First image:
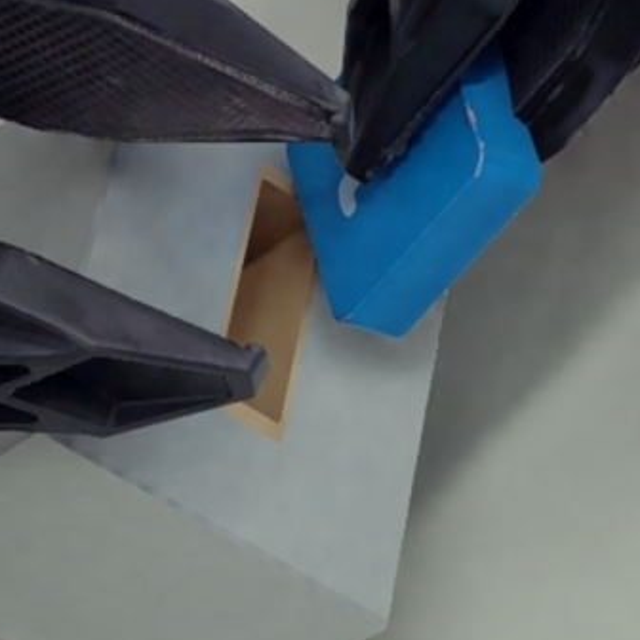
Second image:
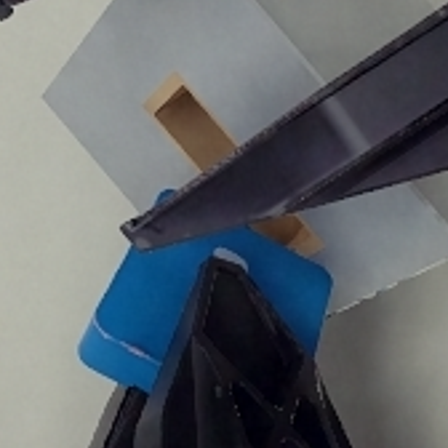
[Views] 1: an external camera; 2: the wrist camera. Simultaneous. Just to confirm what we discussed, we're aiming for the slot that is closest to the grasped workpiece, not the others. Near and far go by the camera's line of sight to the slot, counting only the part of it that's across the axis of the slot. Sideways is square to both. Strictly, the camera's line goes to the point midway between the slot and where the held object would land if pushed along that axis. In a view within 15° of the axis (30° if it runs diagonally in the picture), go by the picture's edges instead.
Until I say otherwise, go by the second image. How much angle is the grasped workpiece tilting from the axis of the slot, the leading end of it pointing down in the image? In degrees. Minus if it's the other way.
-15

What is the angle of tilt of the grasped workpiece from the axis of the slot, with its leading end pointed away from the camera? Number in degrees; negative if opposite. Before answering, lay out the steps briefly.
Leading end at (239, 244)
10 mm back along its center line: (223, 285)
If it were straight, that would be at (208, 276)
The difference has a component of 3.1 px closer to the camera
At about 3.96 px/mm, that's 3.1 / 3.96 = 0.8 mm
Its tail end leans asin(0.8 / 10) = 5° that way, so its leading end points farther from the camera
Final answer: 5

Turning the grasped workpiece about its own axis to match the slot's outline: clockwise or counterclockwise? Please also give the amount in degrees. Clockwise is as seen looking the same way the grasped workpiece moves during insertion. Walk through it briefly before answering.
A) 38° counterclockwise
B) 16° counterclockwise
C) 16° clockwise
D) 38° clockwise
Across its leading end, its midline runs from (158, 201) to (321, 287)
Matched to the slot, that would run from (169, 186) to (307, 299)
So it's rolled about 16° counterclockwise
Final answer: C

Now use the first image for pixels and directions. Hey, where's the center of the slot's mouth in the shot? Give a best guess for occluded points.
(270, 298)

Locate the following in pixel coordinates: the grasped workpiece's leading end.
(337, 243)

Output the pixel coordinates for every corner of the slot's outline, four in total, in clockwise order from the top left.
(262, 177), (323, 216), (279, 424), (214, 386)

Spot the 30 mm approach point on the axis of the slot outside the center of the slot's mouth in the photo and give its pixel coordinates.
(424, 200)

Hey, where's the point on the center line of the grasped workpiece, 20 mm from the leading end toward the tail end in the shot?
(428, 140)

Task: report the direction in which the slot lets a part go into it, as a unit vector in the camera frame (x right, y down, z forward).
[-0.63, 0.38, 0.68]

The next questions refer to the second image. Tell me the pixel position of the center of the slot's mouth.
(230, 173)

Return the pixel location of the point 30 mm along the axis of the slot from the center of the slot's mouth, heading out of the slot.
(121, 271)

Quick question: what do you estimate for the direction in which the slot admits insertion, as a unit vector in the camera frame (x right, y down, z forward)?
[0.56, -0.46, 0.69]

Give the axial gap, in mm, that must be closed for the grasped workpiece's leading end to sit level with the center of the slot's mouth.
3.9 mm

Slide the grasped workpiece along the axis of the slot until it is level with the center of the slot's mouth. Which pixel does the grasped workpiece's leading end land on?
(251, 232)

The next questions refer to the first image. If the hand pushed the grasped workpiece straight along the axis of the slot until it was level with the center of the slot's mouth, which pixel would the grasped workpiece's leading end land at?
(318, 255)

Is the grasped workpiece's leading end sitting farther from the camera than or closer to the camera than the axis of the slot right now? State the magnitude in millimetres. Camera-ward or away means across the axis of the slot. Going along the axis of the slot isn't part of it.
11.5 mm farther

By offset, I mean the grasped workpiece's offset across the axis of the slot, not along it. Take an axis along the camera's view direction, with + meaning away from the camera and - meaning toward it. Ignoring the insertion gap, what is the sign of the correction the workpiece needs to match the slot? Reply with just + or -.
-
